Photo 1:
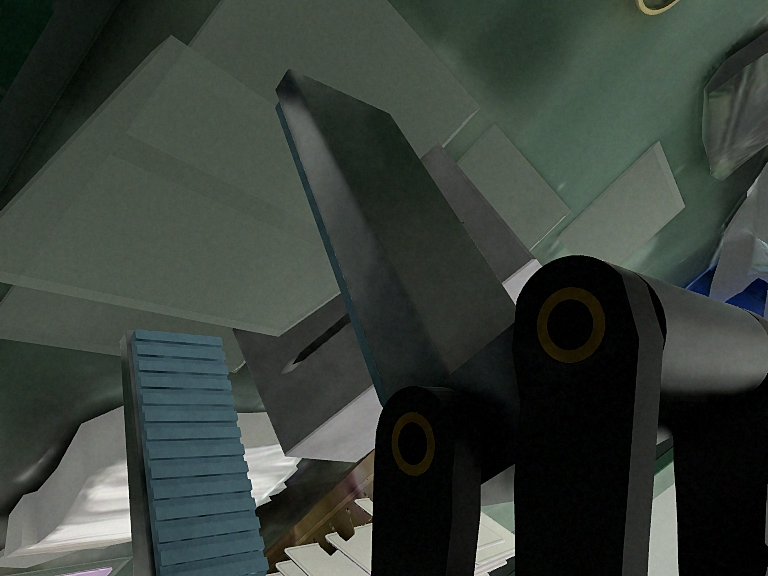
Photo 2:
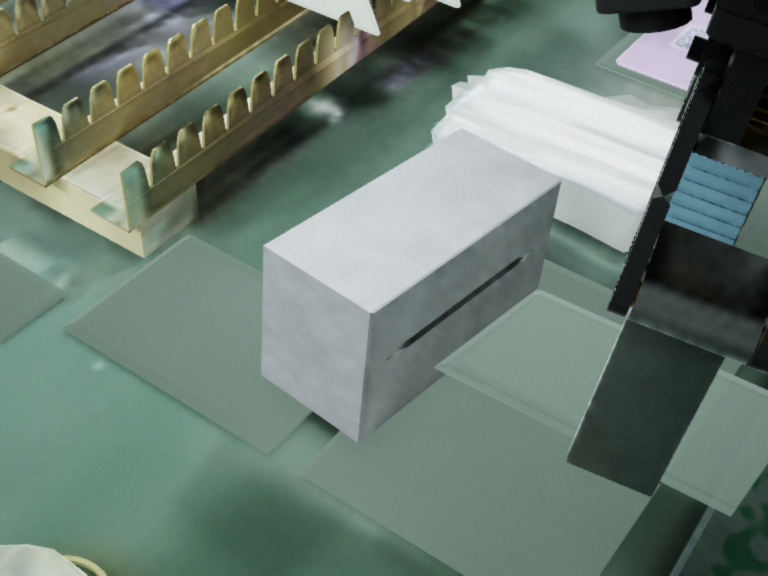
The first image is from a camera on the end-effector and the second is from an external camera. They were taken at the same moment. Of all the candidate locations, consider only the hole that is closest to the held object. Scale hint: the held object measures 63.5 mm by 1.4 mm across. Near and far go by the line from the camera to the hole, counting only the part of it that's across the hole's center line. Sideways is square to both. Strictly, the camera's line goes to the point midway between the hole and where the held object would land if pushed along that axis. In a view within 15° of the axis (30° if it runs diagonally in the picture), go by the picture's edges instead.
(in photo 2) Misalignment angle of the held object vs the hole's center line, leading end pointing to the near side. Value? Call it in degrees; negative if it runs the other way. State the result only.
1
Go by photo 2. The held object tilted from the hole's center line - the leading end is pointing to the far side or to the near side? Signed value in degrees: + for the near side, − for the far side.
1
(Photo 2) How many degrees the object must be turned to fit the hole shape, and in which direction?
8° counterclockwise
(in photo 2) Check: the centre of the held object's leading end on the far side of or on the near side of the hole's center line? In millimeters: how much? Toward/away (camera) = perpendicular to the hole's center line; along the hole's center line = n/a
2.6 mm to the near side
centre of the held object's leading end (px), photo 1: [355, 282]
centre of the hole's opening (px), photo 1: [367, 302]
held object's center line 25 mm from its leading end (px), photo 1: [301, 262]
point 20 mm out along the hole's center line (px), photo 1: [331, 283]
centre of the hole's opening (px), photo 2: [464, 300]
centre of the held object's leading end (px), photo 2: [488, 325]
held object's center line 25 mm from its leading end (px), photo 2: [559, 358]
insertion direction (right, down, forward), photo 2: [-0.76, -0.46, 0.46]
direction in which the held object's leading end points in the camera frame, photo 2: [-0.81, -0.38, 0.44]
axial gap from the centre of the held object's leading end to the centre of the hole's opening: 12.4 mm
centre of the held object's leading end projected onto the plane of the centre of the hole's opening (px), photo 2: [457, 306]
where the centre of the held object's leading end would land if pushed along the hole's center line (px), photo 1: [376, 294]
